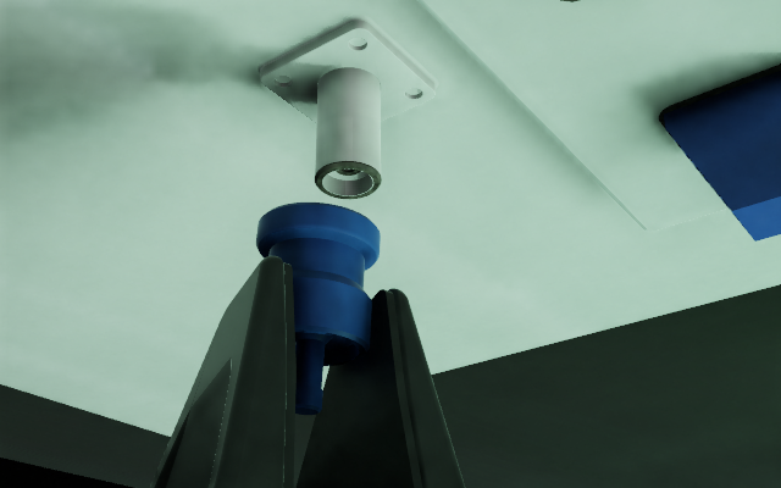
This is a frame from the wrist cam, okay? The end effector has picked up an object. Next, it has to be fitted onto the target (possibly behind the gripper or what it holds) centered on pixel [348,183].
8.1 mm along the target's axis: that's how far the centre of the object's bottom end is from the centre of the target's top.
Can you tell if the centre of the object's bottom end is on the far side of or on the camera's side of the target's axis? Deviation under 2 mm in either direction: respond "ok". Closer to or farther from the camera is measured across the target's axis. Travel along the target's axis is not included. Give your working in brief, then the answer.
Leading end at [319, 227], target at [348, 183]
Gap along the axis ≈ 8.1 mm
Pushed straight on, it lands at [321, 170]
Its miss has a component of 11.9 px towards the camera
Scale that way ≈ 4.35 px/mm
Offset = 11.9 / 4.35 = 2.7 mm
Answer: camera's side
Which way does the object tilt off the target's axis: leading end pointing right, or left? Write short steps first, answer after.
Leading end at [319, 227]
20 mm back along its center line: [306, 392]
If it were straight, that would be at [315, 388]
The difference has a component of 9.6 px left
At about 9.21 px/mm, that's 9.6 / 9.21 = 1.0 mm
Its rear end leans asin(1.0 / 20) = 3° that way, so its leading end points right
Answer: right
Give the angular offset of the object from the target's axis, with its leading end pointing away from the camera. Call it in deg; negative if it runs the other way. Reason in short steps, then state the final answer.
If it were straight, the object would be seen about 61° from end-on
It's seen about 65° from end-on
Its rear end leans 65 - 61 = 4° away from the camera, so its leading end points towards the camera
Answer: -4
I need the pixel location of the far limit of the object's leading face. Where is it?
[320, 253]
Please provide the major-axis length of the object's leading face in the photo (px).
122 px
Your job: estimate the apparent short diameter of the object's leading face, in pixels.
52 px
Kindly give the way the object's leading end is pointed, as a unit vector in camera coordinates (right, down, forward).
[0.04, -0.91, 0.42]
